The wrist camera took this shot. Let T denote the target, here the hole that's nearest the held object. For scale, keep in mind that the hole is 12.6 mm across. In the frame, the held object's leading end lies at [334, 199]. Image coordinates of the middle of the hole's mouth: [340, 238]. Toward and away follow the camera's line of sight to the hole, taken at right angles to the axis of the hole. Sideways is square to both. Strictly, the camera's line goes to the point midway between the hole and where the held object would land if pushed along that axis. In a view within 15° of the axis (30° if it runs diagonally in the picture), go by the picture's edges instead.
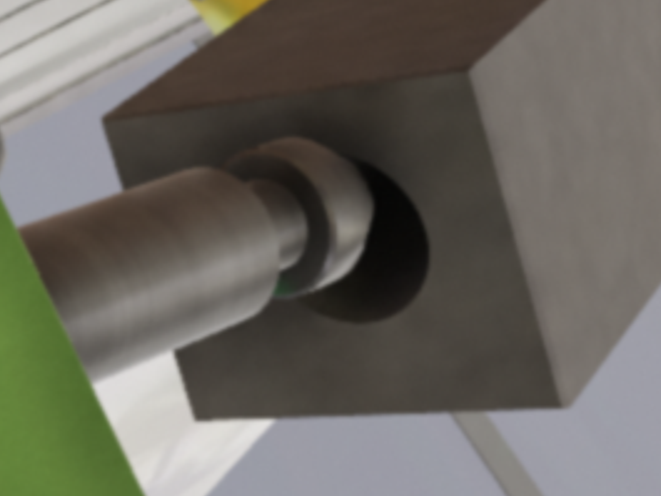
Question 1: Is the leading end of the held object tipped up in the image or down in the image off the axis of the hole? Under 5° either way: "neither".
Down

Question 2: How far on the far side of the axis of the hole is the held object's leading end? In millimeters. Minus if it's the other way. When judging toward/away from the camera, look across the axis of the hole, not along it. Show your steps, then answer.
Leading end at [334, 199], hole at [340, 238]
Gap along the axis ≈ 1.8 mm
Pushed straight in, it lands at [345, 189]
Its miss has a component of 37.8 px closer to the camera
Scale that way ≈ 12.3 px/mm
Offset = 37.8 / 12.3 = 3.1 mm
Answer: -3.1
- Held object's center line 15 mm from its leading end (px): [201, 249]
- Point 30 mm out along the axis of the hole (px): [130, 438]
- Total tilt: 12°
